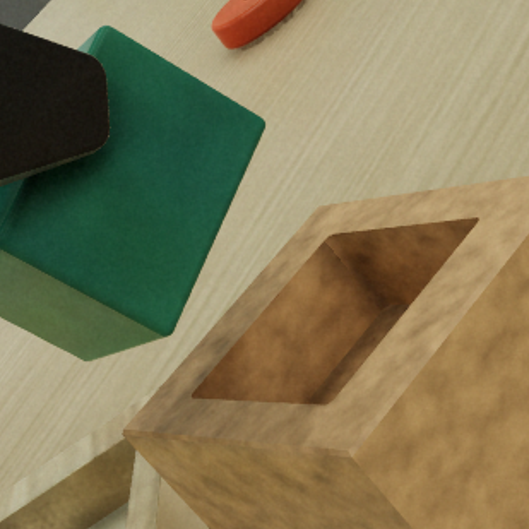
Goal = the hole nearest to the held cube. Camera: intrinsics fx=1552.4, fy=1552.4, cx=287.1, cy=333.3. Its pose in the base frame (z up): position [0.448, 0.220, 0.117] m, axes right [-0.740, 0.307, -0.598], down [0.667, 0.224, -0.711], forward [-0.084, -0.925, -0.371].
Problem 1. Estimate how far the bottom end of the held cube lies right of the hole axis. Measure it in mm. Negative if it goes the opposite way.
-10.5
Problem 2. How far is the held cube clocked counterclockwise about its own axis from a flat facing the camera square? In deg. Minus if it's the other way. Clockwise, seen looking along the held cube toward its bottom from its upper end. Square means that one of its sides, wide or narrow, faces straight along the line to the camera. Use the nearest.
18
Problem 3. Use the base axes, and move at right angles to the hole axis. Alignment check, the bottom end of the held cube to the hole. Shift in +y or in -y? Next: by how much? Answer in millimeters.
+y, 7.1 mm
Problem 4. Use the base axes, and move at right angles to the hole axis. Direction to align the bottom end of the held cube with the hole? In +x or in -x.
-x
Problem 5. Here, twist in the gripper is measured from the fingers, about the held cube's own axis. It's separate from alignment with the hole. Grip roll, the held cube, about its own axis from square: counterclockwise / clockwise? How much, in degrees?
0 degrees
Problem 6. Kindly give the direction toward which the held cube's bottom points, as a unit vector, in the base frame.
[-0.33, 0.05, -0.94]
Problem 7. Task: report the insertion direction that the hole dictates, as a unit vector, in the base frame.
[0.00, 0.00, -1.00]
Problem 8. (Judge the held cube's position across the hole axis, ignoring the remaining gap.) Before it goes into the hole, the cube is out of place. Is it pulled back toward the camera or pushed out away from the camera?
Pushed out
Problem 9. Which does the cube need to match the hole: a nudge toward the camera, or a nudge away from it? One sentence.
It needs a nudge toward the camera.
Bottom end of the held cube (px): [175, 248]
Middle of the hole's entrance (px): [329, 311]
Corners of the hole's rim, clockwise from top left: [329, 234], [482, 216], [329, 405], [188, 397]
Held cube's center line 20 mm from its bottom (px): [46, 176]
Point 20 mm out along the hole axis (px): [239, 201]
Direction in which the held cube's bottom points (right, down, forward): [0.83, 0.46, 0.33]
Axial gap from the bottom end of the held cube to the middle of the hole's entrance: 18.8 mm
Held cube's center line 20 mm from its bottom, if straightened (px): [80, 136]
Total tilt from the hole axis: 20 degrees
